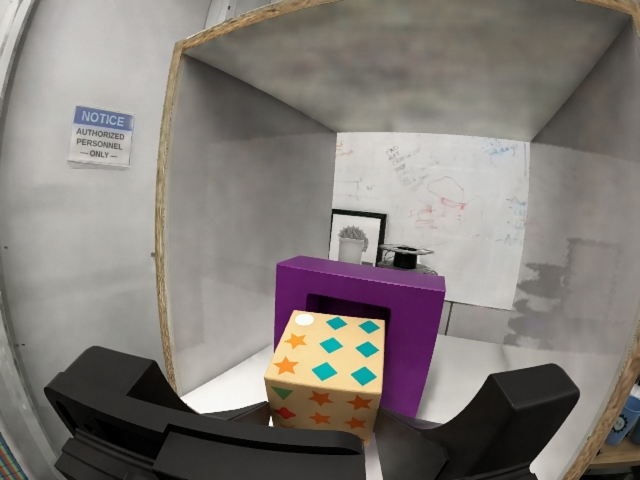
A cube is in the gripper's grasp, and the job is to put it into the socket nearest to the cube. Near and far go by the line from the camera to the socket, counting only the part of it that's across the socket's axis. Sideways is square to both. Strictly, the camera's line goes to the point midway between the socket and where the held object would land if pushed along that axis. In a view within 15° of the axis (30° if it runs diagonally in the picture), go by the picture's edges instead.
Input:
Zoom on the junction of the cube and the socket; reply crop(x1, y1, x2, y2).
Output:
crop(240, 280, 430, 470)
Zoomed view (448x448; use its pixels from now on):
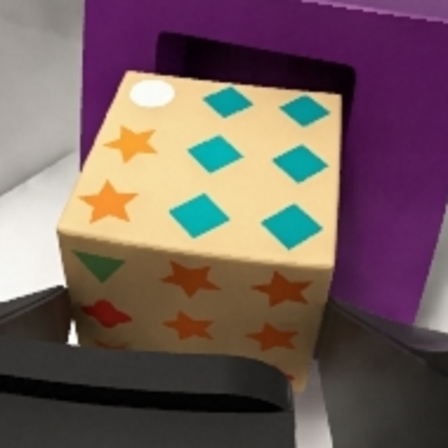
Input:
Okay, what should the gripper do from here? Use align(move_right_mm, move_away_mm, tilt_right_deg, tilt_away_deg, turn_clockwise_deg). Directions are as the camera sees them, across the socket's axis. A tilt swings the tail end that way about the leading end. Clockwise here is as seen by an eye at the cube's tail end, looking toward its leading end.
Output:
align(0.4, 0.4, -18, -9, -1)
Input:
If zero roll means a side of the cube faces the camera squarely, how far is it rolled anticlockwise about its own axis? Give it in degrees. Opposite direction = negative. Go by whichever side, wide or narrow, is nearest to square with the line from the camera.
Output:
+6.3
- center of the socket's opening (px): [243, 141]
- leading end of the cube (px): [228, 158]
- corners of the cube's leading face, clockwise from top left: [127, 67], [342, 91], [316, 233], [135, 209]
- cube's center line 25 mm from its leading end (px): [214, 223]
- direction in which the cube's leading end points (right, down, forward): [0.19, -0.38, 0.90]
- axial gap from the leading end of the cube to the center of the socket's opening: 13 mm
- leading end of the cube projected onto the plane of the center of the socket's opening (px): [243, 140]
